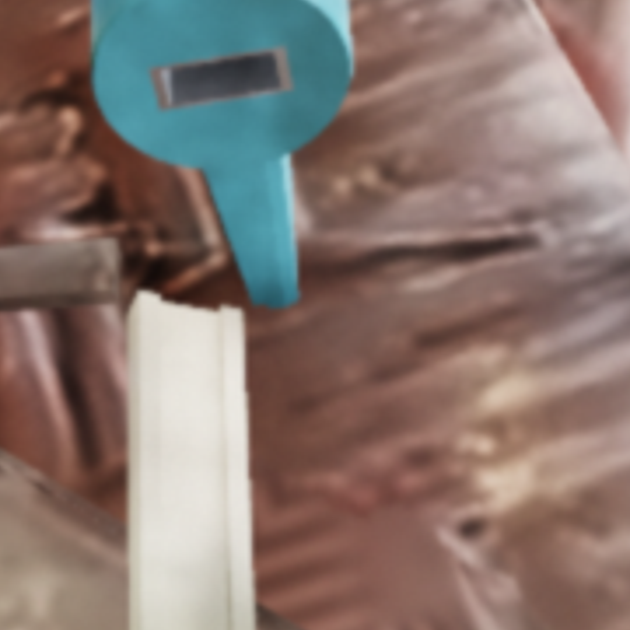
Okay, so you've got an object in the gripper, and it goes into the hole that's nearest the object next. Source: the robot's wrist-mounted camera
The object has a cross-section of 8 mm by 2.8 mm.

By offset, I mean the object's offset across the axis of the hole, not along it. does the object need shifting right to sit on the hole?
yes
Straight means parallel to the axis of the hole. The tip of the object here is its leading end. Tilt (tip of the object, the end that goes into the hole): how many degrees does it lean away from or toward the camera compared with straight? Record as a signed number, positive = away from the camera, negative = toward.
-2°
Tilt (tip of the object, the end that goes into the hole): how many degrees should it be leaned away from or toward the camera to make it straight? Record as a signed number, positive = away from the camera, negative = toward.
2°
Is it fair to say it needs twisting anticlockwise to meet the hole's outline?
Yes
